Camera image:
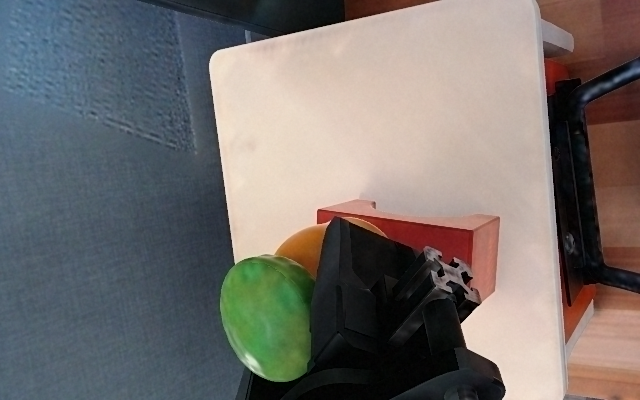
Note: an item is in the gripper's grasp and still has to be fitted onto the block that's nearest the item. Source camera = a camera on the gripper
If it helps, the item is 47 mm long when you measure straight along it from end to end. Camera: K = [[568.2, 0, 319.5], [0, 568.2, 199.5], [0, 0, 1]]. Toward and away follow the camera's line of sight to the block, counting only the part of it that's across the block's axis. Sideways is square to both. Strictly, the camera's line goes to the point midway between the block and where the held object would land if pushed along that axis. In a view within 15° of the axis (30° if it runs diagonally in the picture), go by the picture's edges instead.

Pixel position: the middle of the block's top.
[386, 258]

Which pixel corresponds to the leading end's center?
[354, 274]

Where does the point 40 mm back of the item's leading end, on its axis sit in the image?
[270, 317]

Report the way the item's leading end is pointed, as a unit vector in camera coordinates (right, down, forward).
[0.58, -0.17, 0.79]

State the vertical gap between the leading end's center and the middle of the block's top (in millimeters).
26.6 mm

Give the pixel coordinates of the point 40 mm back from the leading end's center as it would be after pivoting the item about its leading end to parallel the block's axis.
[274, 313]

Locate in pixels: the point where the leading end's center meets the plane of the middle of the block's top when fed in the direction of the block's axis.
[393, 256]

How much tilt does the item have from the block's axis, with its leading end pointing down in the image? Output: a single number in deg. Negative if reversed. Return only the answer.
-1

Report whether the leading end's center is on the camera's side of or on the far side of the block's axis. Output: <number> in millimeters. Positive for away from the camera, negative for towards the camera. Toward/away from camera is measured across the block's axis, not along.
-2.9

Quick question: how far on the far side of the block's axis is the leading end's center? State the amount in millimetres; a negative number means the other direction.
-2.9

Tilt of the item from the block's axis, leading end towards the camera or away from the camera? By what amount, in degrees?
towards, 3°

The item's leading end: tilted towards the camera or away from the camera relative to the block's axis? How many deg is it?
towards, 3°
